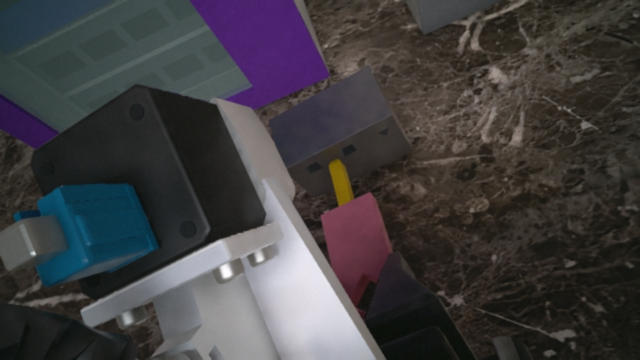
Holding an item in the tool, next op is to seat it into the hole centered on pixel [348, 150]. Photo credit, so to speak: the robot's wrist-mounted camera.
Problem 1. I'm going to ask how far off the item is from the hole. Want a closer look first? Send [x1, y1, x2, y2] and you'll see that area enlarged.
[300, 120, 400, 220]
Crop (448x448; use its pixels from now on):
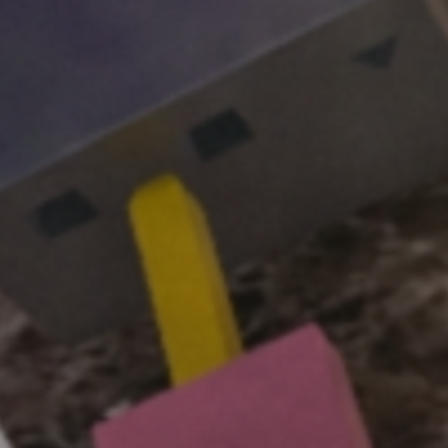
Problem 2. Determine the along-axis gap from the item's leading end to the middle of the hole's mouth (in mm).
3.7
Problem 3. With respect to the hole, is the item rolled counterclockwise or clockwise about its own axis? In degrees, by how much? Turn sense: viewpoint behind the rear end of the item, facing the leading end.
Can't tell exactly from this view: somewhere between 9° clockwise and 24° counterclockwise. A closer look or another angle would help.
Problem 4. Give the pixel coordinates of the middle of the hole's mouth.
(216,136)
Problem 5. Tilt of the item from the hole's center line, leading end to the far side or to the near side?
far side
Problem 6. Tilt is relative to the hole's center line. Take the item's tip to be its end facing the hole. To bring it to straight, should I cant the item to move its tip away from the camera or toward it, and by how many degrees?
Tip toward the camera, 9°
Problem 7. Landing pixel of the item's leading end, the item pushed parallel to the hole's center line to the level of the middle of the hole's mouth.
(152,166)
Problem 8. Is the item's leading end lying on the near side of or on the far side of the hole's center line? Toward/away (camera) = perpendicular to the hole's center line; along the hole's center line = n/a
far side
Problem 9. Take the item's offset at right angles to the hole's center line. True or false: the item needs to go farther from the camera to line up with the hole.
False
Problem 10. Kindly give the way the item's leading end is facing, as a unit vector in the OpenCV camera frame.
[-0.17, -0.74, 0.65]
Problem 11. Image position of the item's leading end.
(161,190)
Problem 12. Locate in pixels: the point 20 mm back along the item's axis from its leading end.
(194,315)
